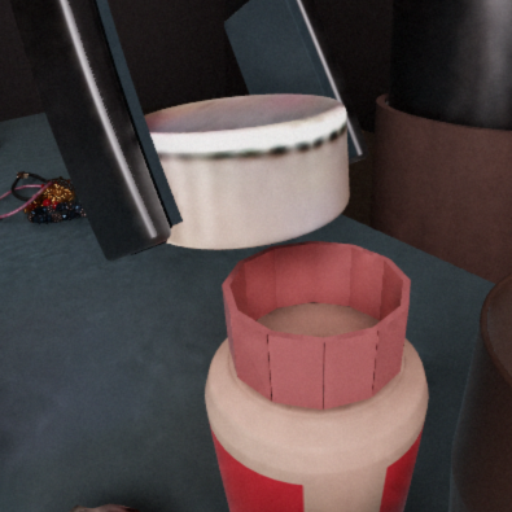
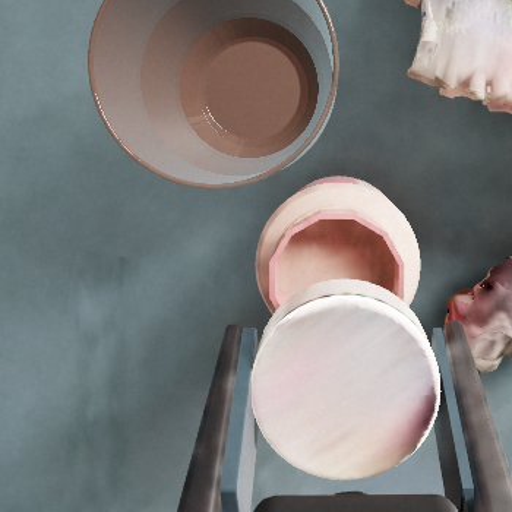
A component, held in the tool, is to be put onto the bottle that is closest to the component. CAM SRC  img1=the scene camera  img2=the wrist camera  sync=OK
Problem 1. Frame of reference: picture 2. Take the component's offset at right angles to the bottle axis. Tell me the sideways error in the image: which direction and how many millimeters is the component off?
Right, 1.8 mm
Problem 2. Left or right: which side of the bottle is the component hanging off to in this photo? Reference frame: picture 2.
right
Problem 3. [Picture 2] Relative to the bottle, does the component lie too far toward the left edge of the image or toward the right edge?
It lies too far toward the right edge.
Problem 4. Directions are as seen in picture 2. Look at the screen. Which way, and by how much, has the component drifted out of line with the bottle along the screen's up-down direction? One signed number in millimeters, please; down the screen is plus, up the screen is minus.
+17.4 mm
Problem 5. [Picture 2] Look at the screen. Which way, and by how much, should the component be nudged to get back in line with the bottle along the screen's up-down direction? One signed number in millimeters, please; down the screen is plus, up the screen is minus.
-17.4 mm
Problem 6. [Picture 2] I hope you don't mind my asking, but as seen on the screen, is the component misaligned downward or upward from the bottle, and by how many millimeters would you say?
Downward, 17.4 mm
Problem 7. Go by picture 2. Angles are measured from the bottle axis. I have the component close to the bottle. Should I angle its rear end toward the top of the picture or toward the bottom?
Top
